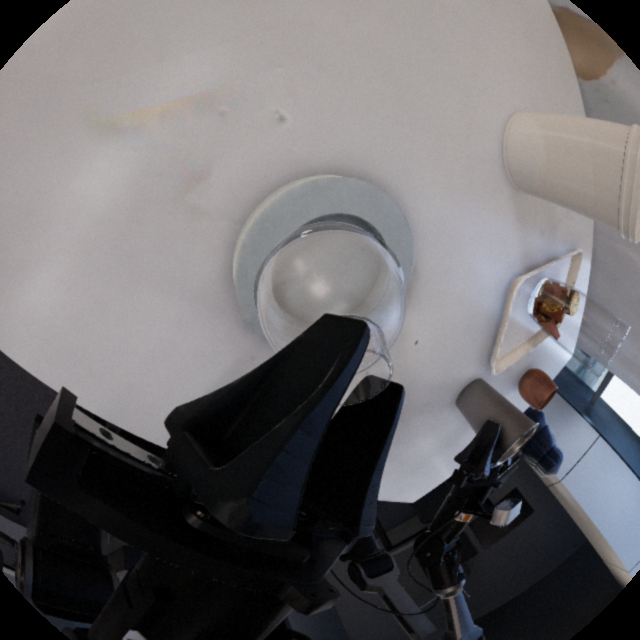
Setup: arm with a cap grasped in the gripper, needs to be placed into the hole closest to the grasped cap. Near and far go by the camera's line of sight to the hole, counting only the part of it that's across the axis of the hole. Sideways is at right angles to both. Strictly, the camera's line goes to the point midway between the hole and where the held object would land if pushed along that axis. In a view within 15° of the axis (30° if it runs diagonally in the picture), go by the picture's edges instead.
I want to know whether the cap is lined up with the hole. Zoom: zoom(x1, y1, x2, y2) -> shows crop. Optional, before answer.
zoom(180, 130, 440, 390)
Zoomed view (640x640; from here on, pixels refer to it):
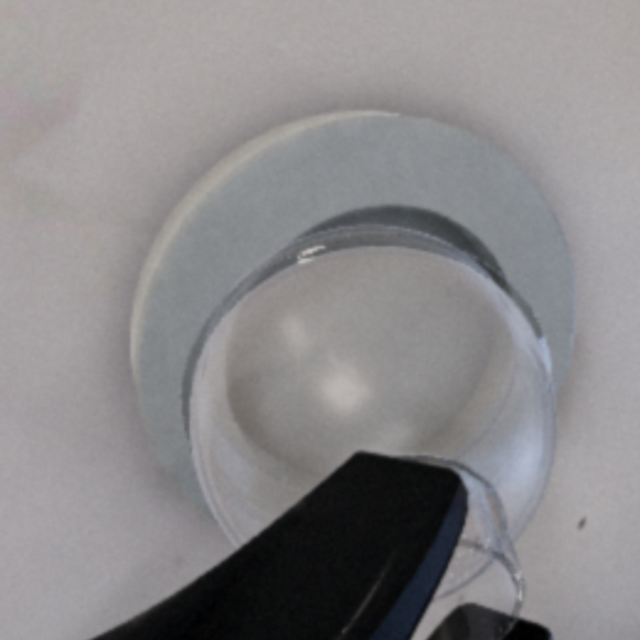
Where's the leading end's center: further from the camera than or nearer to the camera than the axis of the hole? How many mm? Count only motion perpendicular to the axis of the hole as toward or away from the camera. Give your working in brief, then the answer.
Leading end at (363, 375), hole at (381, 360)
Gap along the axis ≈ 12.7 mm
Pushed straight in, it lands at (346, 356)
Its miss has a component of 26.6 px nearer to the camera
Scale that way ≈ 3.17 px/mm
Offset = 26.6 / 3.17 = 8.4 mm
=> 8.4 mm nearer
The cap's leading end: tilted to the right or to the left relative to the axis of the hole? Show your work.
Leading end at (363, 375)
20 mm back along its center line: (373, 423)
If it were straight, that would be at (394, 411)
The difference has a component of 23.9 px to the left
At about 4.4 px/mm, that's 23.9 / 4.4 = 5.4 mm
Its tail end leans asin(5.4 / 20) = 16° that way, so its leading end points to the right
=> Right
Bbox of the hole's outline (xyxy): [225, 205, 514, 493]
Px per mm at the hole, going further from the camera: 3.1
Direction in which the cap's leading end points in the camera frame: [-0.09, -0.65, 0.76]
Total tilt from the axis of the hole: 16°
